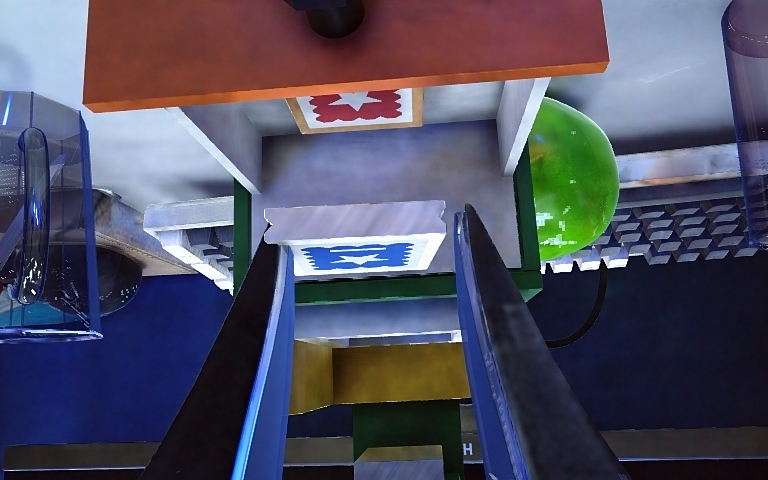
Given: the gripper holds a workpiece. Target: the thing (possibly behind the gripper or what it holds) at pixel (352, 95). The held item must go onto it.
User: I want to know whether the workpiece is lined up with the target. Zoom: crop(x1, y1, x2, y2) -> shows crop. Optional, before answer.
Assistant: crop(170, 0, 530, 360)
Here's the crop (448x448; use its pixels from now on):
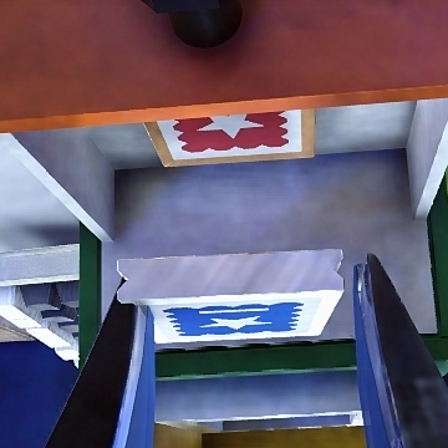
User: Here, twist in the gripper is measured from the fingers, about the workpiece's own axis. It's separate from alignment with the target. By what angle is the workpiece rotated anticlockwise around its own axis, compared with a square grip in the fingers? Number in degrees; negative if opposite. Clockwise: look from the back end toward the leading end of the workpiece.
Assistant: -1
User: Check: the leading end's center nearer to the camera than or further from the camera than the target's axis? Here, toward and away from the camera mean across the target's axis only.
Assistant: nearer
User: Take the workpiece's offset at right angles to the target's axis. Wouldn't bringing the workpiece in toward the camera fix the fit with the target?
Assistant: No
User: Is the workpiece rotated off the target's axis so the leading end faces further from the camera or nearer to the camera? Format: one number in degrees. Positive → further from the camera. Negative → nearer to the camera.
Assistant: -1
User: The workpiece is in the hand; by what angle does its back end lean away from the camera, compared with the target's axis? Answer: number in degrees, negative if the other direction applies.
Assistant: +1
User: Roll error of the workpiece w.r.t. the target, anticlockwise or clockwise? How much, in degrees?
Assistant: clockwise, 3°
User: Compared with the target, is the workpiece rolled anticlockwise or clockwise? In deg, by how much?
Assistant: clockwise, 3°
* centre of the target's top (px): [227, 118]
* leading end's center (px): [233, 285]
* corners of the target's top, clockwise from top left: [113, 65], [316, 52], [312, 158], [161, 167]
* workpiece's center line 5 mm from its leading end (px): [235, 315]
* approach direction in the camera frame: [-0.05, -0.98, 0.22]
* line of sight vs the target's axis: 64°
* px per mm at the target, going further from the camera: 2.5
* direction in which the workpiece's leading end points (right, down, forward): [-0.05, -0.98, 0.20]
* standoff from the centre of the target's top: 32.2 mm
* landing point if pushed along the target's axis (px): [227, 106]
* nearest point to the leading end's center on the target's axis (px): [233, 291]
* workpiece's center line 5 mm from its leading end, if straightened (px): [235, 314]
